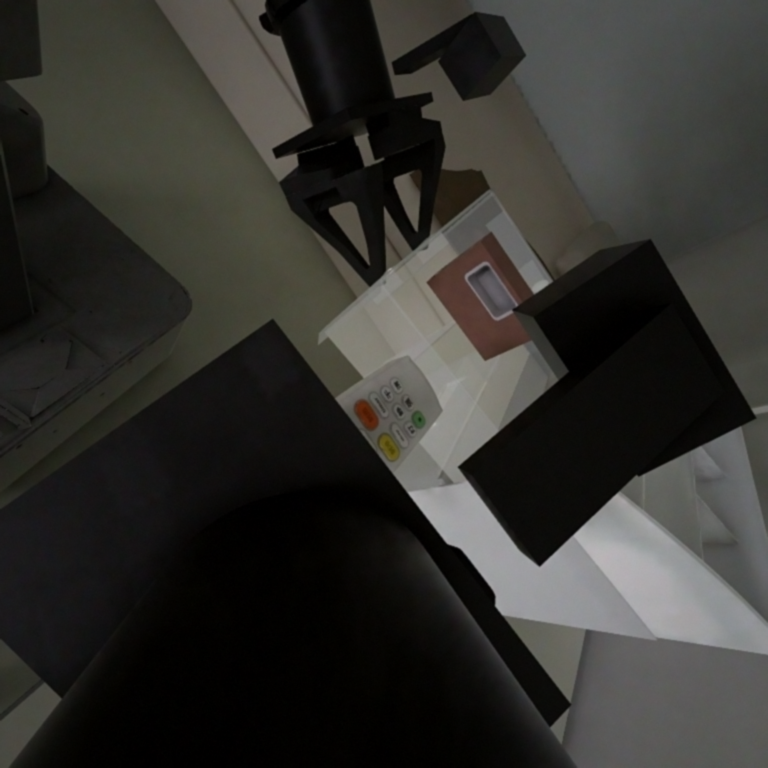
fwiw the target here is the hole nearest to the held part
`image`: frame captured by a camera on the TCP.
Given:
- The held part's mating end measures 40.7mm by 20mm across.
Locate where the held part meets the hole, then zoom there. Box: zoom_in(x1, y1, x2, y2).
zoom_in(310, 280, 600, 570)
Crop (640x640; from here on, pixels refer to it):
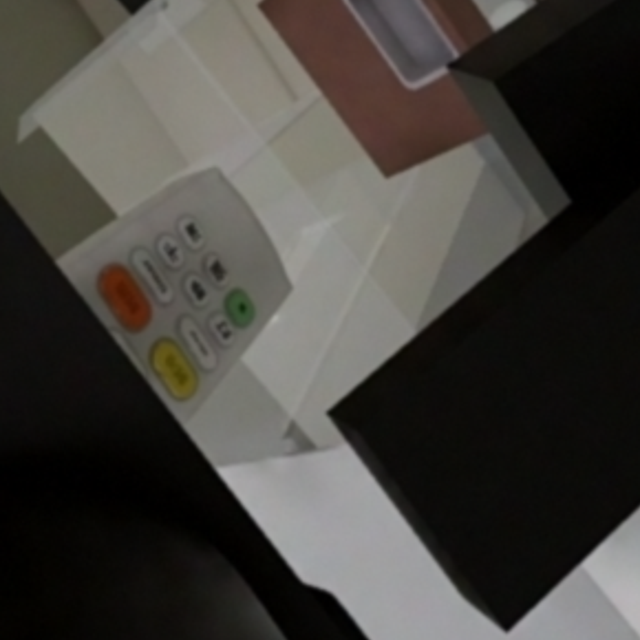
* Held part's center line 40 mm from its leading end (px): (138, 324)
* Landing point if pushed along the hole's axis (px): (395, 23)

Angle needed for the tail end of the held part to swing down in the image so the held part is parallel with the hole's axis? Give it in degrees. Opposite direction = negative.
-5
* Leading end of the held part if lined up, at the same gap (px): (248, 233)

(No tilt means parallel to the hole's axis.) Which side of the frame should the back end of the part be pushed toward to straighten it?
Right

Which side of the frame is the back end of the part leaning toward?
Left

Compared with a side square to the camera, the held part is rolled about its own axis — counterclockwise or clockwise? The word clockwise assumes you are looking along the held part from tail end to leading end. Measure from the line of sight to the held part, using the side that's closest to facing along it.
Clockwise

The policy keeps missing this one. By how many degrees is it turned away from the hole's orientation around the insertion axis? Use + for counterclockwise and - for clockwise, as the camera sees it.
-5°

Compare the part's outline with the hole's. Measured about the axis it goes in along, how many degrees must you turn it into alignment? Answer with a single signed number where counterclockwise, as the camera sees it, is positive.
+5 degrees
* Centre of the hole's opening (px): (400, 27)
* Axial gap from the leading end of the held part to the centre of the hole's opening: 130 mm
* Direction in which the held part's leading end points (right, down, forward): [0.65, -0.56, 0.51]
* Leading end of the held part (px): (241, 227)
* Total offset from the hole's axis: 2 mm
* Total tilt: 12°
